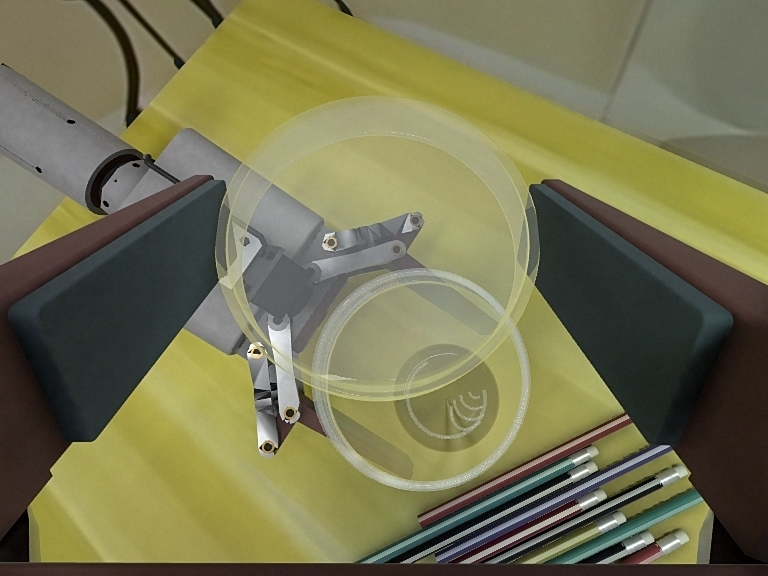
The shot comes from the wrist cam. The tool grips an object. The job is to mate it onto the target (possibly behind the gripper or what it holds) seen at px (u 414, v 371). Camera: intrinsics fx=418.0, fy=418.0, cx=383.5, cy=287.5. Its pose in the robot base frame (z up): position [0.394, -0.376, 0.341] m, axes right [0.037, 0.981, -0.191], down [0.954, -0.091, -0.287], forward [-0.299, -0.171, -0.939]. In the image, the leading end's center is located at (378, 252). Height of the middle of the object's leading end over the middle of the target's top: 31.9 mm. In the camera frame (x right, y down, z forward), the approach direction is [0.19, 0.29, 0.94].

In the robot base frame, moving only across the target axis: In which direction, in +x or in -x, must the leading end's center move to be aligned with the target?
+x

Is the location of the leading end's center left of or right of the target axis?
left

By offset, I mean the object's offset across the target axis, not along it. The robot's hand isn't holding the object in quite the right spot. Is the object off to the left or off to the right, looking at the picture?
It's off to the left.

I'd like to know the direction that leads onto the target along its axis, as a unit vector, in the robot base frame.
[0.00, 0.00, -1.00]

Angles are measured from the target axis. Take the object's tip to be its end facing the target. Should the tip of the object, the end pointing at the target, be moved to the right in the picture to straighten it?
Yes

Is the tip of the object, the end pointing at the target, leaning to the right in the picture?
No

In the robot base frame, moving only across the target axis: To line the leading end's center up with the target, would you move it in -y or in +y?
+y

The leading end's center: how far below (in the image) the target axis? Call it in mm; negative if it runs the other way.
-26.1

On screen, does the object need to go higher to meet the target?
No

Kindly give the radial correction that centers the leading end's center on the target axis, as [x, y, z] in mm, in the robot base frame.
[26.2, 3.7, 0.0]
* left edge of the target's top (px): (309, 373)
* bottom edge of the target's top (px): (417, 492)
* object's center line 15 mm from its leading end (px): (377, 227)
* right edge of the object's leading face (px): (522, 252)
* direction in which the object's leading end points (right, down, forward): [0.00, 0.28, 0.96]
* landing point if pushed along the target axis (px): (398, 289)
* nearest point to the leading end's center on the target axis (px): (397, 357)
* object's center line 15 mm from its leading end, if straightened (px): (364, 227)
